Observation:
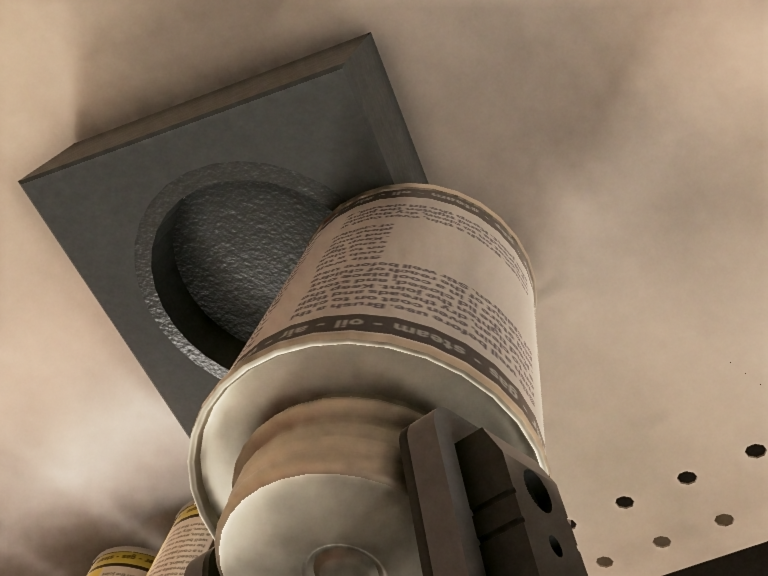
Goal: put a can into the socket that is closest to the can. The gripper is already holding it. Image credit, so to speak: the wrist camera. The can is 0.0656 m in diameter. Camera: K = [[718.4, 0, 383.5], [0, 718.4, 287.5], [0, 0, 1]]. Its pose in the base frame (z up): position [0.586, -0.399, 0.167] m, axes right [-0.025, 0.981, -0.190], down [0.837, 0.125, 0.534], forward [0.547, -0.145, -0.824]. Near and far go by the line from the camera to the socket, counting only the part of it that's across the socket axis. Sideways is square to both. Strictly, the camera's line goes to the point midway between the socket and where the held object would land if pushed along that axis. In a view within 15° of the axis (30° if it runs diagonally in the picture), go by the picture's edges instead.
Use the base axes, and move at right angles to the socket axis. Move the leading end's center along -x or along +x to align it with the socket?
+x
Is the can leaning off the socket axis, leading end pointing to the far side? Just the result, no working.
yes
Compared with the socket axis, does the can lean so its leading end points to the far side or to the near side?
far side
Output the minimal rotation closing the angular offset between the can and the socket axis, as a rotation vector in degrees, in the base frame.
[2, 7, 0]
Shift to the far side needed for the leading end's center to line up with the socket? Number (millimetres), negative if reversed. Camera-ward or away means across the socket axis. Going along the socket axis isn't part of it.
23.4
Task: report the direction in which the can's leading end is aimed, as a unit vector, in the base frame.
[0.12, -0.04, -0.99]
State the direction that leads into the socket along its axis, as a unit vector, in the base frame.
[0.00, 0.00, -1.00]
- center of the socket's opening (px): (265, 291)
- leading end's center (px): (414, 296)
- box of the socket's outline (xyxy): [151, 181, 383, 385]
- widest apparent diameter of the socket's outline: 245 px
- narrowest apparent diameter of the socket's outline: 190 px
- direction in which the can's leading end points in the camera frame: [0.15, -0.44, 0.89]
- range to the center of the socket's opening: 21.6 cm
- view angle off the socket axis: 38.8 deg
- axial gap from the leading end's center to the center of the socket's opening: 4.7 mm
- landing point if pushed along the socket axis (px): (417, 287)
